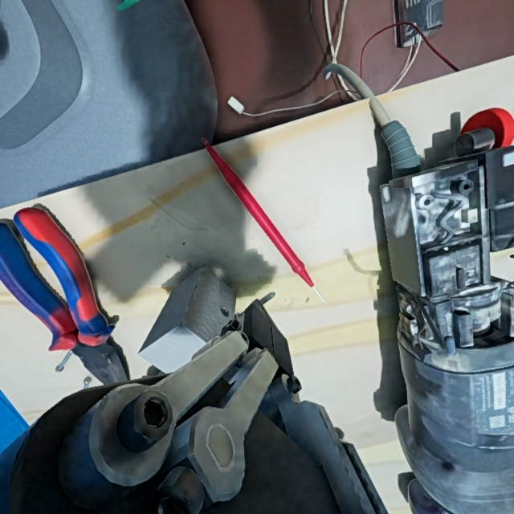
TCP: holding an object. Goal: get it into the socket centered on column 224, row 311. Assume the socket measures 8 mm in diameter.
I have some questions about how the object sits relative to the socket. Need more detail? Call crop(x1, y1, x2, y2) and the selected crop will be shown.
crop(190, 280, 290, 380)
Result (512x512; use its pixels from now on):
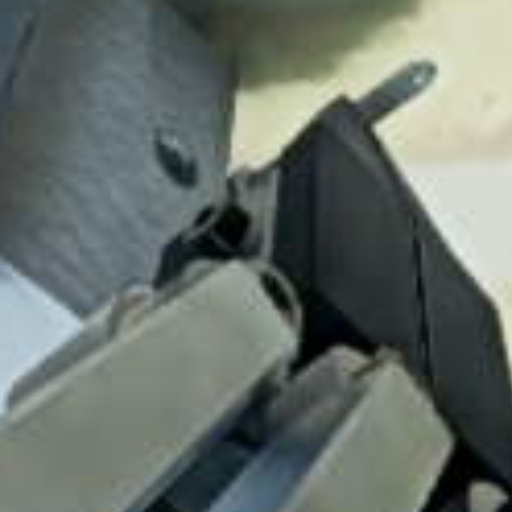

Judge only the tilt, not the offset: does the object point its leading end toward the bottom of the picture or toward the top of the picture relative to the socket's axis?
down

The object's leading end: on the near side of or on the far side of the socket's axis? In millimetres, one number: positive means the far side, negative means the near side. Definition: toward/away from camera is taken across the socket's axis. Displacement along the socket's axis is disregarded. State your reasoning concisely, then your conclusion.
Leading end at [239, 201], socket at [177, 160]
Gap along the axis ≈ 8.4 mm
Pushed straight in, it lands at [190, 233]
Its miss has a component of 26.9 px to the near side
Scale that way ≈ 3.98 px/mm
Offset = 26.9 / 3.98 = 6.8 mm
So: -6.8

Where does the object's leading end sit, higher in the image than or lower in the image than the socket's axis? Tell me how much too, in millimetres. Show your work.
Leading end at [239, 201], socket at [177, 160]
Gap along the axis ≈ 8.4 mm
Pushed straight in, it lands at [190, 233]
Its miss has a component of 68.2 px toward the bottom of the picture
Scale that way ≈ 7.72 px/mm
Offset = 68.2 / 7.72 = 8.8 mm
So: lower, 8.8 mm

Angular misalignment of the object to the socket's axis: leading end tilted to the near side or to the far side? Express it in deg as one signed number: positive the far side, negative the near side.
+4

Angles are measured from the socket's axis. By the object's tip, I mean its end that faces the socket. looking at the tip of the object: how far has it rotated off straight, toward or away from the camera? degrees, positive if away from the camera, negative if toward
+4°
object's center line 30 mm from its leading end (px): [420, 74]
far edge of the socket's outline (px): [190, 152]
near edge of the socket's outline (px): [163, 168]
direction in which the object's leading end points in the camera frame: [-0.74, 0.59, 0.33]
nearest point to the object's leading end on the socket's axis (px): [223, 128]
